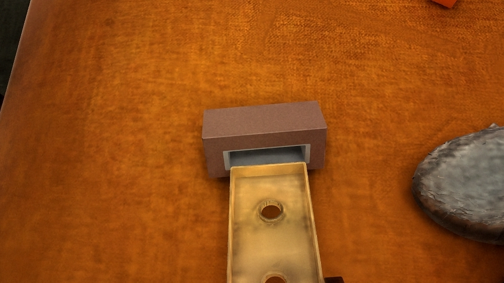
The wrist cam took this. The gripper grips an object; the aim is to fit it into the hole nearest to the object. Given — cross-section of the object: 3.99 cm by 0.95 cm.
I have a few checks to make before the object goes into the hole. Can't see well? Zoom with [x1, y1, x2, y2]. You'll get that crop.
[130, 43, 370, 283]
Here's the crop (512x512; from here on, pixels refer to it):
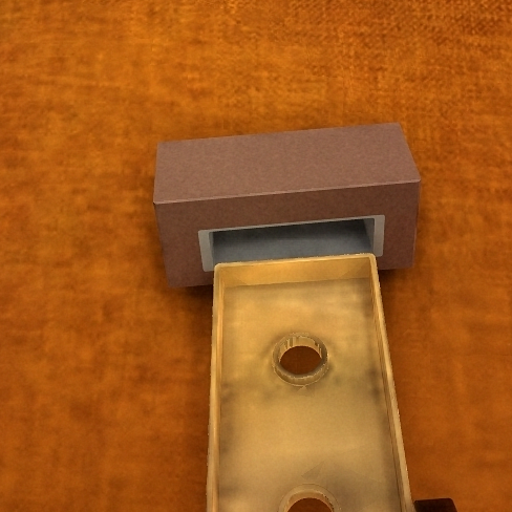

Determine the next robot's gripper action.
Tilt the object's rear end 4.0° right and 6.8° toward the camera, pivoting on its leading end. Twist it 2.2° clockwise, as seen from its rear end. Then guide it straight in.
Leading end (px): (295, 269)
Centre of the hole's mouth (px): (292, 243)
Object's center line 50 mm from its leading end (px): (305, 454)
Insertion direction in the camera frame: [-0.06, -0.61, 0.79]
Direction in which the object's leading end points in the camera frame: [-0.01, -0.71, 0.70]
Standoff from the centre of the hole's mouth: 10.5 mm
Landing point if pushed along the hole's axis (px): (291, 242)
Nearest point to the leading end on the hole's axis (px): (296, 270)
